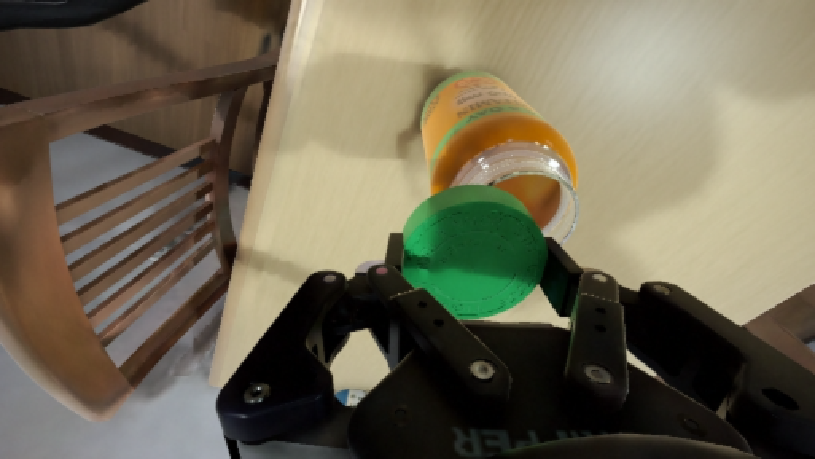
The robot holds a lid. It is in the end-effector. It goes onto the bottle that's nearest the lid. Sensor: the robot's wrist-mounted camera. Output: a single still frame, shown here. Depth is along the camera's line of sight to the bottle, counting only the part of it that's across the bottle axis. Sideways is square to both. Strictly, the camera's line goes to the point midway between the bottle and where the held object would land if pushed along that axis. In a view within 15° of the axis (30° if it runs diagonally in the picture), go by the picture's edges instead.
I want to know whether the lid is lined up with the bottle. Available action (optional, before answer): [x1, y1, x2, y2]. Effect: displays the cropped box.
[330, 20, 660, 350]
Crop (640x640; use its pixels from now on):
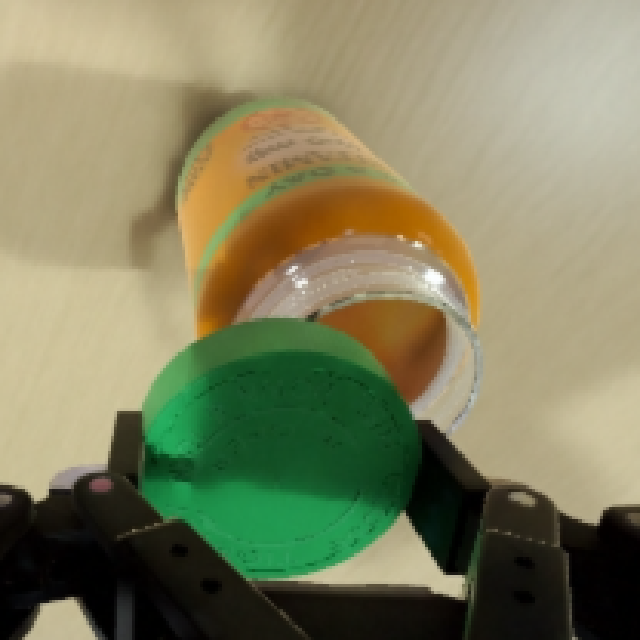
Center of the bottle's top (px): [366, 395]
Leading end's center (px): [265, 438]
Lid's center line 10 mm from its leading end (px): [271, 460]
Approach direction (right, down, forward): [-0.01, -0.58, 0.81]
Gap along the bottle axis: 7.6 mm
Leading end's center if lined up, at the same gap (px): [375, 412]
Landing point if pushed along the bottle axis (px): [261, 421]
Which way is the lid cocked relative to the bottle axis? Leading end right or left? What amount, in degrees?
1 deg left
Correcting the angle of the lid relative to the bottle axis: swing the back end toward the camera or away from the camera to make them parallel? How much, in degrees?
4 deg away
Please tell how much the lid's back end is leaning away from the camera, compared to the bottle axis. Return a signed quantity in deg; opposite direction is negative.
-4
